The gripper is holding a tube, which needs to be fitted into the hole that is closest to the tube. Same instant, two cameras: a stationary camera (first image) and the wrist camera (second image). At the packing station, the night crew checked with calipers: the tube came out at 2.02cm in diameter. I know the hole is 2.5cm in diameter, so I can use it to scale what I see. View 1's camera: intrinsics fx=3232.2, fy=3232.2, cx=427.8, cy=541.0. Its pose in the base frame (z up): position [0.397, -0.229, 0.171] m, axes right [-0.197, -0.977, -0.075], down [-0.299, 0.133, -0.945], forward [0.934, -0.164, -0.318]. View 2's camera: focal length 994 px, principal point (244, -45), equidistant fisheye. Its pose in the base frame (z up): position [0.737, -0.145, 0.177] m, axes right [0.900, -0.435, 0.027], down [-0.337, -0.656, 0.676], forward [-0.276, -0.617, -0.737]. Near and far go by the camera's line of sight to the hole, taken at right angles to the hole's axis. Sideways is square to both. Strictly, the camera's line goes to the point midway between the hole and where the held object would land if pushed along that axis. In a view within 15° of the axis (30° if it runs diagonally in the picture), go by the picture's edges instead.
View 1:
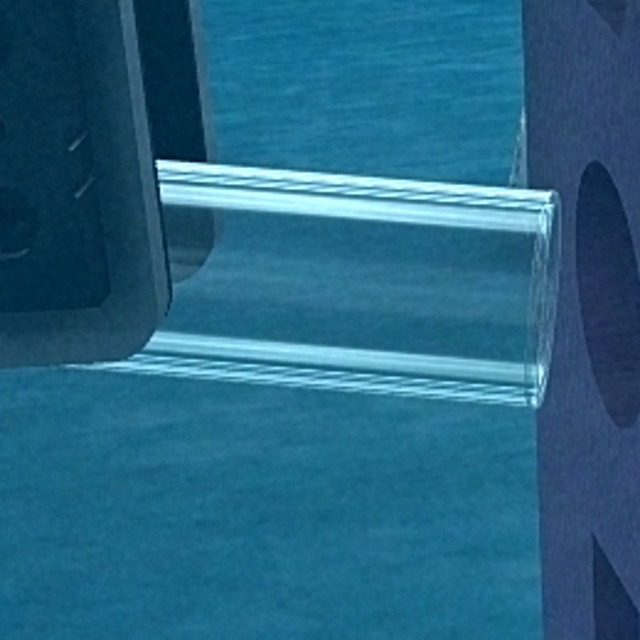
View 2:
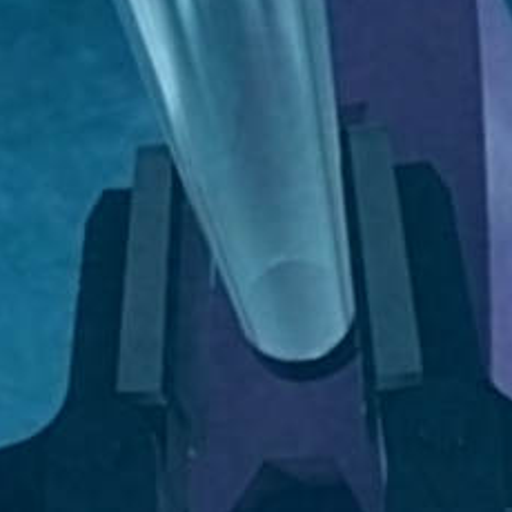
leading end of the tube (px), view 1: (550, 300)
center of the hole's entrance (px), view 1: (608, 296)
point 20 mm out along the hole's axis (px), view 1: (396, 322)
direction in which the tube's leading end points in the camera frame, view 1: [0.99, 0.09, -0.10]
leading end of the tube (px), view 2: (296, 307)
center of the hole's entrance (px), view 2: (310, 317)
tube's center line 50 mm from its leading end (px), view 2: (265, 181)
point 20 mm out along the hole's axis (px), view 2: (263, 270)
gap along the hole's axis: 5.6 mm
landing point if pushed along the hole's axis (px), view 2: (308, 319)
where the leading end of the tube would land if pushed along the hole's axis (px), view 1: (609, 293)

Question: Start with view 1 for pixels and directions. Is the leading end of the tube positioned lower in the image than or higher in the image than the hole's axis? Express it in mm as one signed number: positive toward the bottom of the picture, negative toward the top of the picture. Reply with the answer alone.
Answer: -0.3

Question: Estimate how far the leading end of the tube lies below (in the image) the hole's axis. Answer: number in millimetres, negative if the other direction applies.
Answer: -0.3

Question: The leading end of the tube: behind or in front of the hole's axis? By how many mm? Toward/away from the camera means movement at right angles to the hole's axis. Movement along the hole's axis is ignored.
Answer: in front, 0.5 mm

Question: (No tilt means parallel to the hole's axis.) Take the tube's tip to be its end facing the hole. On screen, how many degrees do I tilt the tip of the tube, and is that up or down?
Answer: 12°, up

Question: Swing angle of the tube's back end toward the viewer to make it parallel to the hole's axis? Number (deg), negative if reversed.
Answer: 16

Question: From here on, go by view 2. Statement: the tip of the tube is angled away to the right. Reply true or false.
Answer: false
